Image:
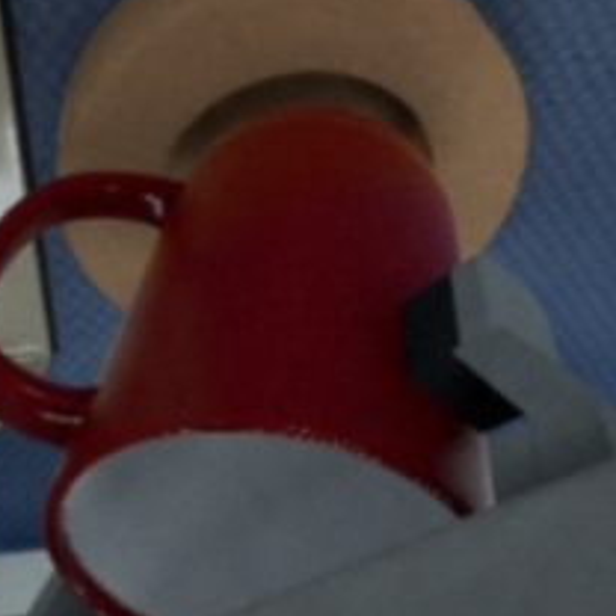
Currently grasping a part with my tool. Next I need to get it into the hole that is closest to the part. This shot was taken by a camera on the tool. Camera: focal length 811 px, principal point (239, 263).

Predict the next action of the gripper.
Tilt the part's back end 14° right and 9° away from the camera, pivoting on its leading end. Move the part 2.8 mm left. Then slide it straight in.
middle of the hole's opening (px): (296, 196)
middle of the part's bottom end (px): (314, 216)
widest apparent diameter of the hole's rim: 281 px
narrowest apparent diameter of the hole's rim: 217 px
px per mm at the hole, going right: 4.0
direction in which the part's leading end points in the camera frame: [0.15, -0.62, 0.77]
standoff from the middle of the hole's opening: 8.6 mm
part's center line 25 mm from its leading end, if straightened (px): (336, 288)
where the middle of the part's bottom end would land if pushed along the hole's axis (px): (307, 194)
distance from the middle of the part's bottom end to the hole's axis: 2.8 mm
